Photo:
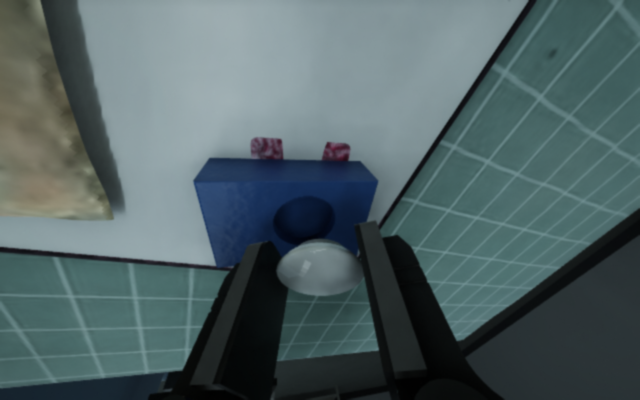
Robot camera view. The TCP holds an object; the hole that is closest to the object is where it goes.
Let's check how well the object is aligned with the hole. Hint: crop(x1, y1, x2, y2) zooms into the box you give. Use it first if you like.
crop(190, 80, 410, 300)
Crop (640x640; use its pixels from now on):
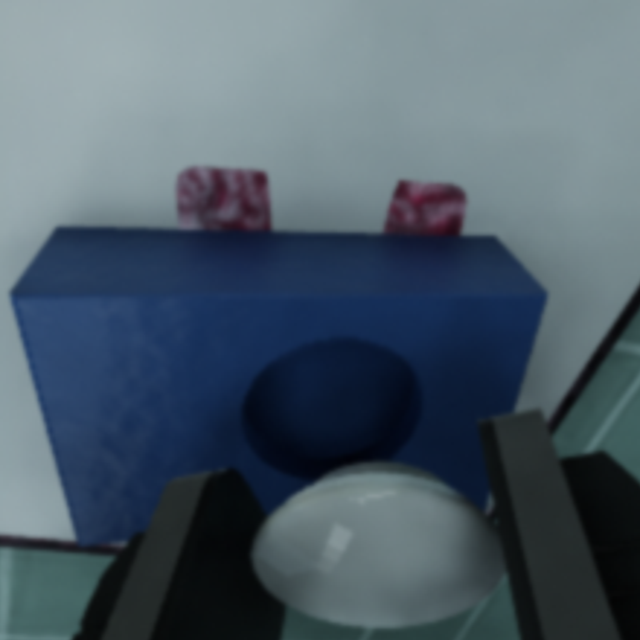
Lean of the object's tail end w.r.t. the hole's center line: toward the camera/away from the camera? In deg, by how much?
5° away
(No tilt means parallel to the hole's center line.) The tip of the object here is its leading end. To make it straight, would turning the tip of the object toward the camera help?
No
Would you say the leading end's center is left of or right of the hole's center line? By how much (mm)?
3.6 mm right
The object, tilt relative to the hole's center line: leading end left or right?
Right
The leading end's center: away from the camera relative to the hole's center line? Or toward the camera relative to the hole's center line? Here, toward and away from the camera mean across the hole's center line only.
Toward
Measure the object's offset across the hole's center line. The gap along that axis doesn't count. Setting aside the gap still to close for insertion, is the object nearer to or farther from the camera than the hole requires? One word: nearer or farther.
nearer
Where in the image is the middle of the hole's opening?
(334, 415)
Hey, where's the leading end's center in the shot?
(380, 511)
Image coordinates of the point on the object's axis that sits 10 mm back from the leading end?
(379, 588)
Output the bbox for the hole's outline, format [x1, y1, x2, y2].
[241, 338, 422, 480]
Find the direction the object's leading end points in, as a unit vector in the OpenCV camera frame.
[0.01, -0.64, 0.77]
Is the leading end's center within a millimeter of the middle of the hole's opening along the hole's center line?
No
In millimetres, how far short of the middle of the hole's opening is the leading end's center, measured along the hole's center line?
34.8 mm
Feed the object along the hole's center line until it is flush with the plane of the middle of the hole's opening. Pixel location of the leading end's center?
(341, 356)
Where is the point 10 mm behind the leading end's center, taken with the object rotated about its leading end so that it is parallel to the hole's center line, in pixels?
(397, 581)
